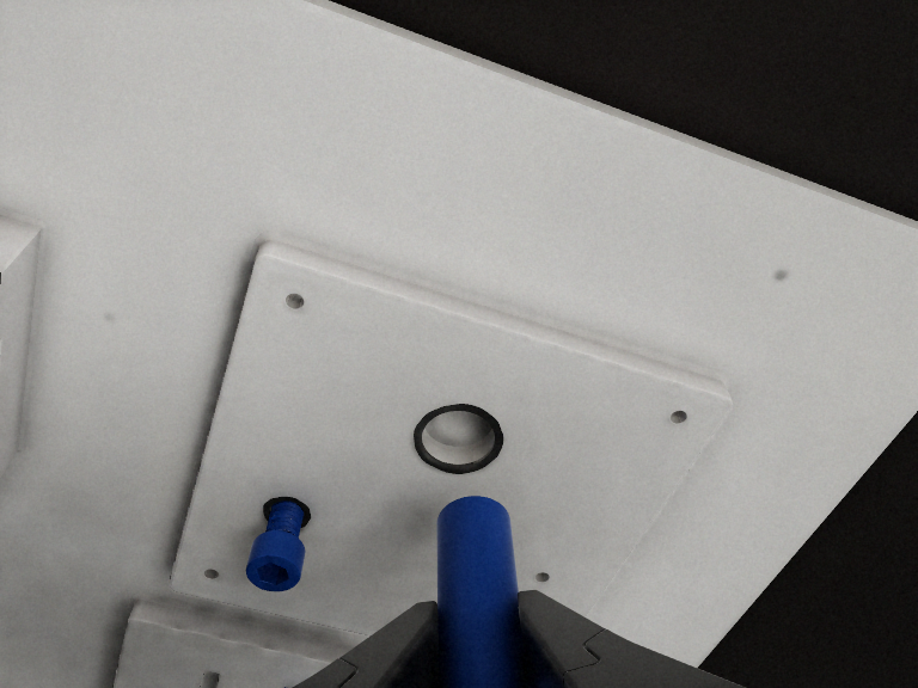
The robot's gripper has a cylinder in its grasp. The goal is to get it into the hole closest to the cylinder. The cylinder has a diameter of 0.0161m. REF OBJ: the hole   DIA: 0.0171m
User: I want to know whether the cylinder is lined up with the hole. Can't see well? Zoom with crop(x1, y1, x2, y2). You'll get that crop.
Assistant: crop(270, 288, 670, 688)
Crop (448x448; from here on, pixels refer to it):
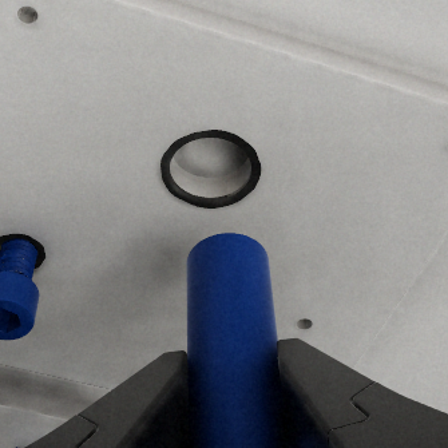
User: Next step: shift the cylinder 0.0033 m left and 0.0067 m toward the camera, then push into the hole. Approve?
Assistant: No. Tilt the cylinder's tail end 2 degrees away from the camera, pivoting on its leading end. Then make that move, and push it straight in.
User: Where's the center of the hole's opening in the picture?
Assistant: (210, 169)
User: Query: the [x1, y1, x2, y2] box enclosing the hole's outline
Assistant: [169, 137, 251, 200]
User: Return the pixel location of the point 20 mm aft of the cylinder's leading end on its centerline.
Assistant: (232, 341)
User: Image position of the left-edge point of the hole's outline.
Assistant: (169, 170)
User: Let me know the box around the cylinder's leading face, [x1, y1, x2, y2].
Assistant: [186, 231, 268, 291]
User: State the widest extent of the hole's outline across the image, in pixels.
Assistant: 82 px
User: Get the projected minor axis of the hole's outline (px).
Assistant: 62 px
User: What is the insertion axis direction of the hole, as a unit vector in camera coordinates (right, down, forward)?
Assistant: [0.00, -0.56, 0.83]
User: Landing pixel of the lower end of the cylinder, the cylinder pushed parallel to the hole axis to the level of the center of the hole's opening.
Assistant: (226, 193)
